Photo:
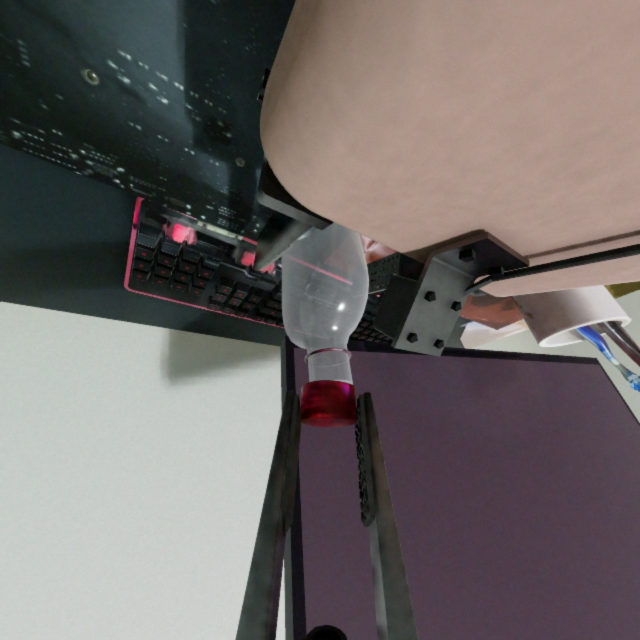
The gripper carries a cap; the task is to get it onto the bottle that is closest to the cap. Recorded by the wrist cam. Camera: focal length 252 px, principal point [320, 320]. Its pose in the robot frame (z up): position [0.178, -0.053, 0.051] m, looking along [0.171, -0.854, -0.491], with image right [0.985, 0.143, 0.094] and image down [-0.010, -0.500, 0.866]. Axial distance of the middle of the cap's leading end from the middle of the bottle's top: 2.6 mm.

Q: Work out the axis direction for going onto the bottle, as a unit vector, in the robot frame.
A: [0.00, 0.00, -1.00]

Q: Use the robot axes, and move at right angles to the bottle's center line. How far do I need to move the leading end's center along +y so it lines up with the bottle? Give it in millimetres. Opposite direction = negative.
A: -5

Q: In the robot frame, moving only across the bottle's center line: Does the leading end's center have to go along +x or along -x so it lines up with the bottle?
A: +x

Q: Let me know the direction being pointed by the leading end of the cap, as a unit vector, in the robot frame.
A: [0.11, -0.01, -0.99]

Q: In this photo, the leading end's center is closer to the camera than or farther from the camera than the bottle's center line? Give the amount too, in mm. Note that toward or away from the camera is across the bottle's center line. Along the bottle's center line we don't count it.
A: Can't tell exactly from this view: somewhere between 8 mm closer and 2 mm farther. I'd look again from closer, or from another side.

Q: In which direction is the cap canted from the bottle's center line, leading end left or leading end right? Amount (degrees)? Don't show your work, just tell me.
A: Right, 6°

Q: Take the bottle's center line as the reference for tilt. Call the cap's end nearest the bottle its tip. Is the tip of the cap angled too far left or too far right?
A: Too far right

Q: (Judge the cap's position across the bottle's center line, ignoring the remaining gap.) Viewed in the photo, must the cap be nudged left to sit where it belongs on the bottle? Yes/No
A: No

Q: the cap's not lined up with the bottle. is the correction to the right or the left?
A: to the right

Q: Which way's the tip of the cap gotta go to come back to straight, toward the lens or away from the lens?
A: Toward

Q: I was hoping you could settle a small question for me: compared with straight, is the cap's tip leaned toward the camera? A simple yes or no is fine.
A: No

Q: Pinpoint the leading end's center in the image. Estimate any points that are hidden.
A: [328, 388]

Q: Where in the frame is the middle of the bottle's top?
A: [331, 386]

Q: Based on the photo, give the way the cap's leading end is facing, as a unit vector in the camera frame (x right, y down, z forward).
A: [0.01, -0.85, 0.52]

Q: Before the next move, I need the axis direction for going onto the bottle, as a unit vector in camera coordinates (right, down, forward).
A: [-0.09, -0.87, 0.49]

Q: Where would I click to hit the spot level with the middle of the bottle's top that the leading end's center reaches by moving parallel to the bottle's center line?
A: [327, 384]
